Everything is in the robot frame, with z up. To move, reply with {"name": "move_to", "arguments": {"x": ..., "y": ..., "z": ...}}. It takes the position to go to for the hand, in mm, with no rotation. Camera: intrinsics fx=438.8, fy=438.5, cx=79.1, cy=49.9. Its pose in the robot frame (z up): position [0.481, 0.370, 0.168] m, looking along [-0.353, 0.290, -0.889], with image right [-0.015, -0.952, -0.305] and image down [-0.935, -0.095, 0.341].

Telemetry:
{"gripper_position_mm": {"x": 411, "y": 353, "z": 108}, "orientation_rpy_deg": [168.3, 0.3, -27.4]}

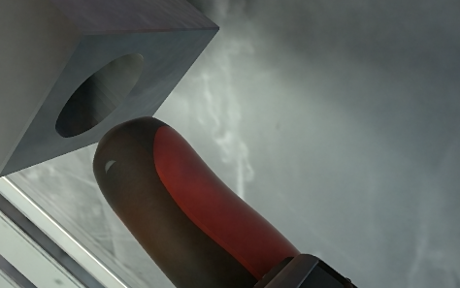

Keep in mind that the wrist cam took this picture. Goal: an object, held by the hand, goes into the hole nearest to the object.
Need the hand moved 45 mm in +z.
{"name": "move_to", "arguments": {"x": 411, "y": 353, "z": 153}}

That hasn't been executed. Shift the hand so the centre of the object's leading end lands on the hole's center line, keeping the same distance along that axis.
{"name": "move_to", "arguments": {"x": 413, "y": 351, "z": 106}}
